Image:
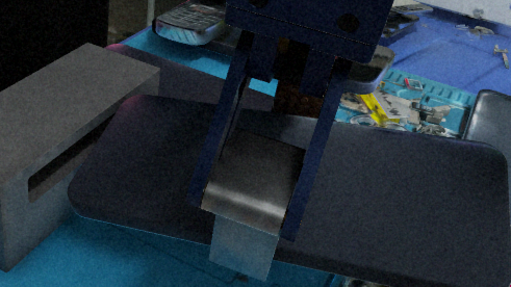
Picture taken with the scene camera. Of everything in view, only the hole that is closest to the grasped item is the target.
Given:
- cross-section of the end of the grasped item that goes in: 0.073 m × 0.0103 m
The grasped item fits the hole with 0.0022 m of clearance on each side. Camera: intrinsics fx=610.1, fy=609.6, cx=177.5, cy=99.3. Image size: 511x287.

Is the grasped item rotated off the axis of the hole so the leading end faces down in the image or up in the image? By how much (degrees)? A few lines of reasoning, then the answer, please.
Leading end at (98, 148)
50 mm back along its center line: (201, 166)
If it were straight, that would be at (194, 189)
The difference has a component of 24.2 px up in the image
At about 2.35 px/mm, that's 24.2 / 2.35 = 10.3 mm
Its back end leans asin(10.3 / 50) = 12° that way, so its leading end points down in the image
So: Down, 12 degrees
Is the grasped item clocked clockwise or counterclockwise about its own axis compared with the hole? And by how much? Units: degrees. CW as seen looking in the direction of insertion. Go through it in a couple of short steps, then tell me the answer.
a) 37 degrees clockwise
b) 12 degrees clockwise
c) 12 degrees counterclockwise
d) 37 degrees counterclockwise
Across its leading end, its midline runs from (66, 198) to (126, 104)
Matched to the hole, that would run from (63, 186) to (127, 115)
So it's rolled about 12° counterclockwise
So: c
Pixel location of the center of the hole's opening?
(85, 148)
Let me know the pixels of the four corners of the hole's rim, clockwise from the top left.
(27, 178), (131, 100), (130, 124), (28, 206)
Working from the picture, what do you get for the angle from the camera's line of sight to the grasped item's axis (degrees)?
64 degrees
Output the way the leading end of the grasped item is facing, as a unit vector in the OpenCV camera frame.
[-0.93, -0.13, 0.34]
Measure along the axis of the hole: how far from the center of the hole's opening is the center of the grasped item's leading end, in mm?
7.1 mm
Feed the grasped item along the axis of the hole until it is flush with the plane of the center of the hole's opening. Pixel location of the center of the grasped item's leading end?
(85, 142)
